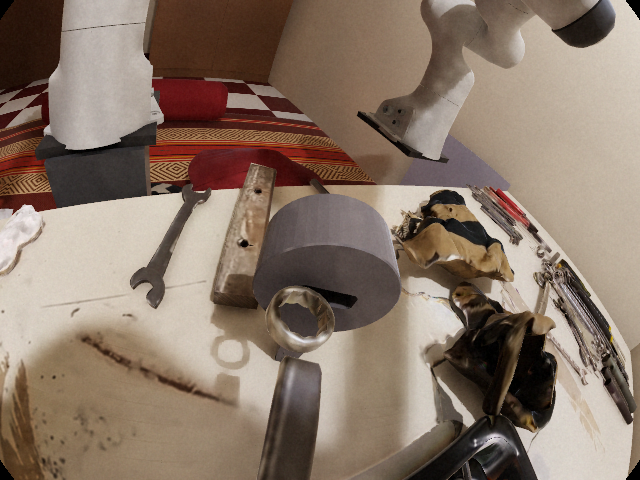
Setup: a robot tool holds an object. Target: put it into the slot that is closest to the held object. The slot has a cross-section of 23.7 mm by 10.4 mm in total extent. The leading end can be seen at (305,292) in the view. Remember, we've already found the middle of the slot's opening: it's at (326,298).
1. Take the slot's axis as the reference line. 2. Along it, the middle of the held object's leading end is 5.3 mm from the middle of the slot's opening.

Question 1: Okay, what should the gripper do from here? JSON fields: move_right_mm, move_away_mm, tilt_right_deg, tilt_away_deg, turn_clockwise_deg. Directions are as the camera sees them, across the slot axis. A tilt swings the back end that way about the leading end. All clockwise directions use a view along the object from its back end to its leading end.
{"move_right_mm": 8.0, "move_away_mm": 10.6, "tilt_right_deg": 5, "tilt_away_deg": 0, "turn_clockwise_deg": -5}
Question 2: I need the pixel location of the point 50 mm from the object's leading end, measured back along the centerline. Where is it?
(277,439)
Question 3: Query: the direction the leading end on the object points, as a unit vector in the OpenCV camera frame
[0.12, -0.67, 0.73]
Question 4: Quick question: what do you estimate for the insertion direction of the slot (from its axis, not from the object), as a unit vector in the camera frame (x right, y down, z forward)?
[0.03, -0.68, 0.73]
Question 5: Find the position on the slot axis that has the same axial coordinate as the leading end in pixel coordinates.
(326,309)
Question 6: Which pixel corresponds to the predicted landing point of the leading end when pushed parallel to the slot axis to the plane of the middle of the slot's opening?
(306,280)
